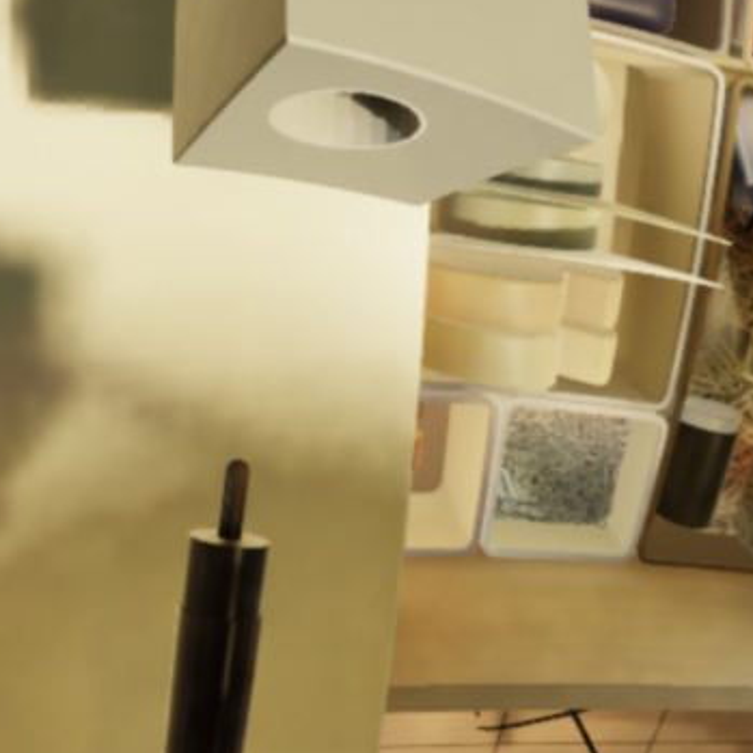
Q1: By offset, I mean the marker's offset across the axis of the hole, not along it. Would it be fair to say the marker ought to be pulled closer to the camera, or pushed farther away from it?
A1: pushed
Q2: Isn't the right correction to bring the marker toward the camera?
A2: No
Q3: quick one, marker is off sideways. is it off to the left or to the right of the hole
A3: to the left
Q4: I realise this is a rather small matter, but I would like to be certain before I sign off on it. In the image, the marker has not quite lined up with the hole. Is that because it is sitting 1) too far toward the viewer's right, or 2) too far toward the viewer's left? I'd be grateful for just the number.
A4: 2
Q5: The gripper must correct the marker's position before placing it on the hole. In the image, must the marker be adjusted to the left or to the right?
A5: To the right
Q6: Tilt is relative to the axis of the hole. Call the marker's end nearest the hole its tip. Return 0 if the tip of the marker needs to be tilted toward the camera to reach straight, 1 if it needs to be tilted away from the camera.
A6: 1
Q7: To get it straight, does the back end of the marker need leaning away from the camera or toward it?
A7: Toward the camera
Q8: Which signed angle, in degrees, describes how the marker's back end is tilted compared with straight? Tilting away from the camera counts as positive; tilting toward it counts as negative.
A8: +6°
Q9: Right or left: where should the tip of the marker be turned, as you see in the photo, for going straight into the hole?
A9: left
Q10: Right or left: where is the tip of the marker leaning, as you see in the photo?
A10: right
